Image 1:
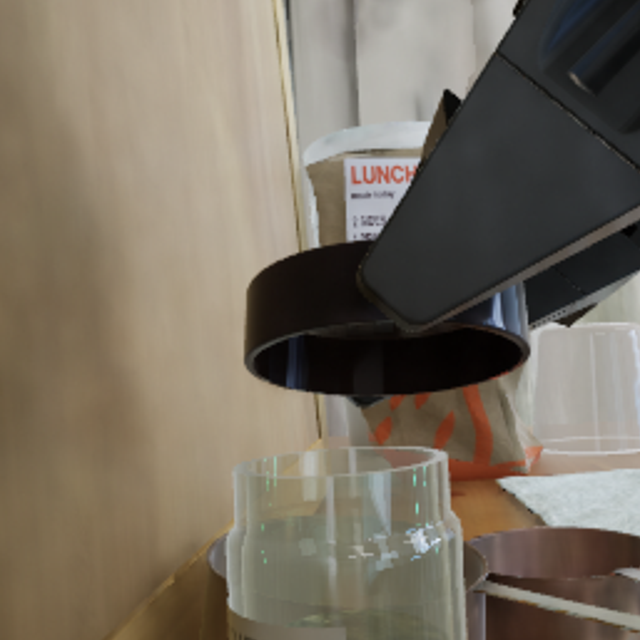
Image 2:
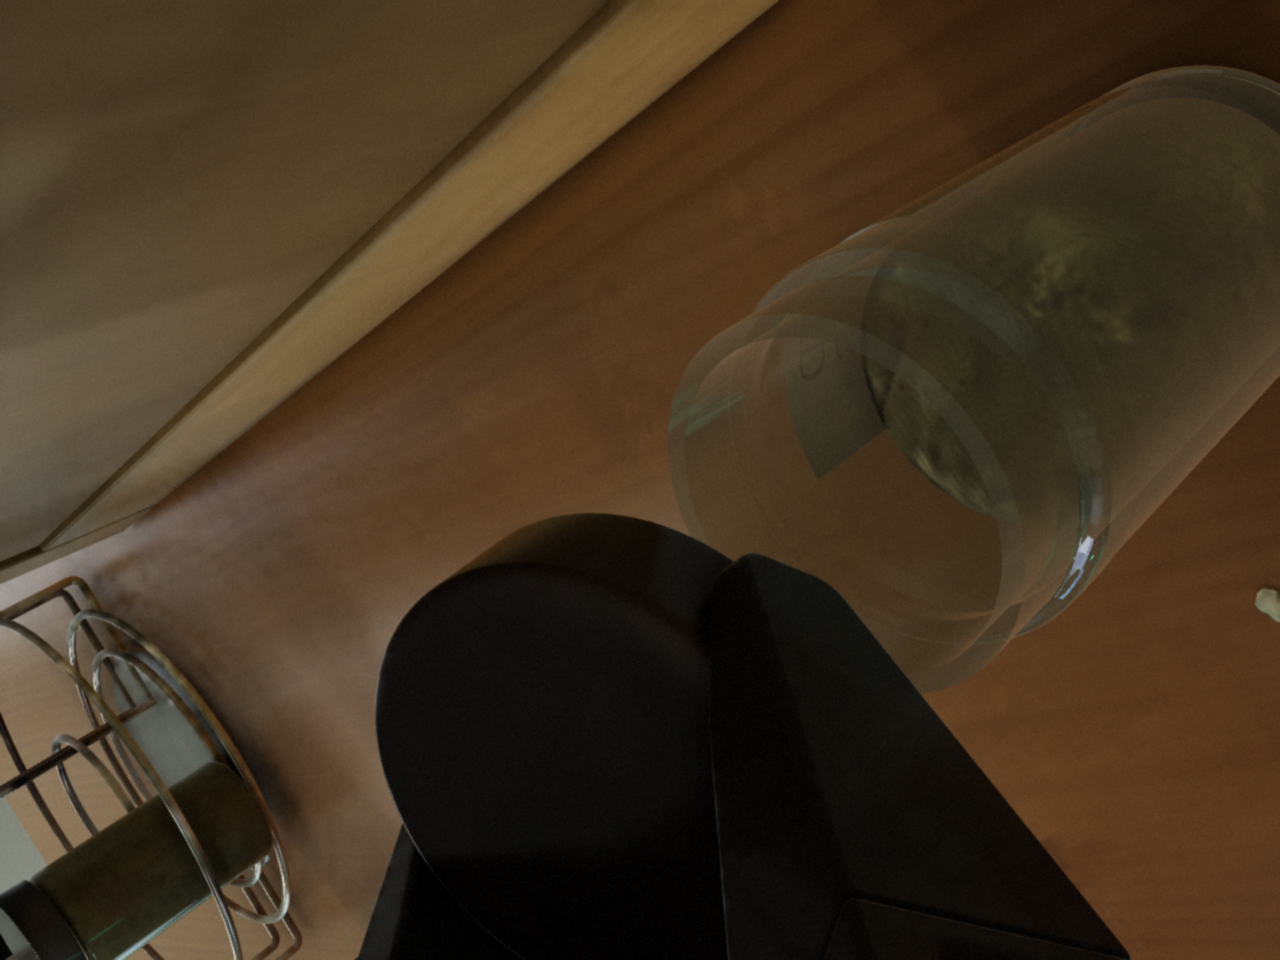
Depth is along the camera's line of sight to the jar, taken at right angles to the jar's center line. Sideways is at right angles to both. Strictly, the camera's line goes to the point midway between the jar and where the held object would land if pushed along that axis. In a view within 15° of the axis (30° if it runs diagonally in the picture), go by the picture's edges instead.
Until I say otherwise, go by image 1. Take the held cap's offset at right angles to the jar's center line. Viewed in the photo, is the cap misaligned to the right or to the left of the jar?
Right
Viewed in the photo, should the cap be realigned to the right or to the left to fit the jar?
Left
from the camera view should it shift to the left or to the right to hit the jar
to the left
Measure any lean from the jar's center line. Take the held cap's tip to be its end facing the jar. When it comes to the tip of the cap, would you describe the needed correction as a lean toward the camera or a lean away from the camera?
Away
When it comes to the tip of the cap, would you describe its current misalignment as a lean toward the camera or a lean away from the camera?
Toward
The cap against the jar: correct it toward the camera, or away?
away
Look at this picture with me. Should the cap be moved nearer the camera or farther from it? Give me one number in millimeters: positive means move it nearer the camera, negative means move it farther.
-19.6 mm
